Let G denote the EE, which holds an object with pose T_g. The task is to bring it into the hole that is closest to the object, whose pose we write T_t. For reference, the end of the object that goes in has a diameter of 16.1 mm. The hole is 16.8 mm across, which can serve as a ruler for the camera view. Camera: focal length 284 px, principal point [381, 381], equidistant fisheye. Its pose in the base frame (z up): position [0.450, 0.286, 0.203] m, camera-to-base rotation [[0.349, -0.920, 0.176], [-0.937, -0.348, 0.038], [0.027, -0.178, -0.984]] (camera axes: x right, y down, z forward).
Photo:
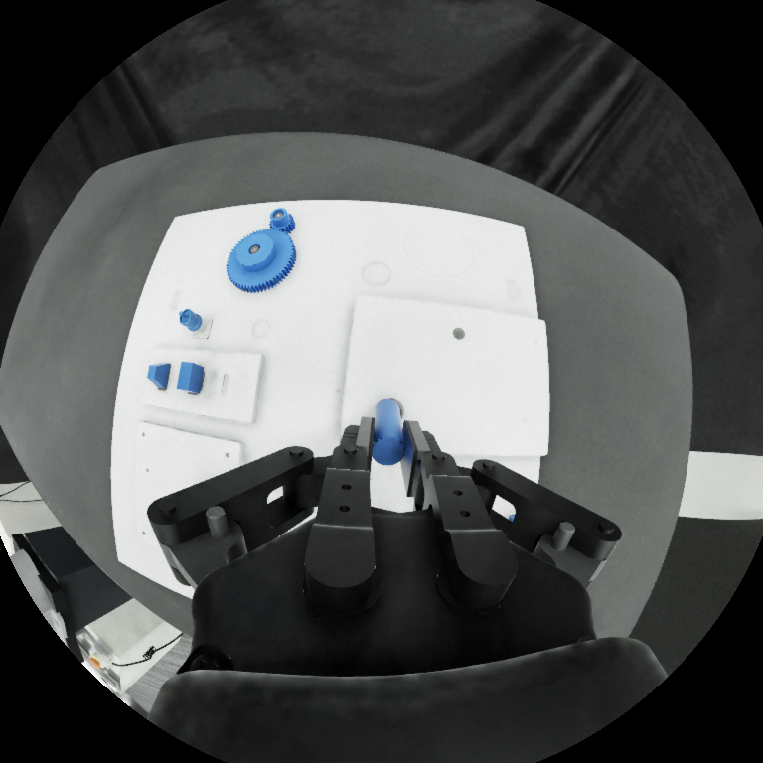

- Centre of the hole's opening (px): [391, 411]
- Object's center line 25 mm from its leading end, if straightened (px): [389, 407]
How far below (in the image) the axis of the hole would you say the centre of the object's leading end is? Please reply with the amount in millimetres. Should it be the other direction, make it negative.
0
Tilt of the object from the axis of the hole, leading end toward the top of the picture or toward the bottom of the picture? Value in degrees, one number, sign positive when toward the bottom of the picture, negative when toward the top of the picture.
-26.8
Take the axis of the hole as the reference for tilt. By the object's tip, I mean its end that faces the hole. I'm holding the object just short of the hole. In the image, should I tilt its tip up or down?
Down
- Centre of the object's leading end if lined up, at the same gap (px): [391, 411]
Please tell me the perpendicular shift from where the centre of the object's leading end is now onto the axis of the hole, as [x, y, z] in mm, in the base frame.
[0.8, -2.8, 0.0]
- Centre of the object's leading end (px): [386, 410]
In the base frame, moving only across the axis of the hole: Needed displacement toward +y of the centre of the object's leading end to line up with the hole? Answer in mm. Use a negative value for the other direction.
-3
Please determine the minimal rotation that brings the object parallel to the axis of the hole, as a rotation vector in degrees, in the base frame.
[-8, 26, 0]
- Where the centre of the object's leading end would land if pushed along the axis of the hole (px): [386, 411]
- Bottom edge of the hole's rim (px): [391, 424]
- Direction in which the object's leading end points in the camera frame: [0.00, -0.28, 0.96]
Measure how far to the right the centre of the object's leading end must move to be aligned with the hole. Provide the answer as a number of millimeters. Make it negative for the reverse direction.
+3
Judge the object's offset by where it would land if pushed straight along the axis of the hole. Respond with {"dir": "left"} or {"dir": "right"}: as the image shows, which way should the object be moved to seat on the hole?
{"dir": "right"}
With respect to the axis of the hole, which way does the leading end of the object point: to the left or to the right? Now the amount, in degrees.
1.1° right
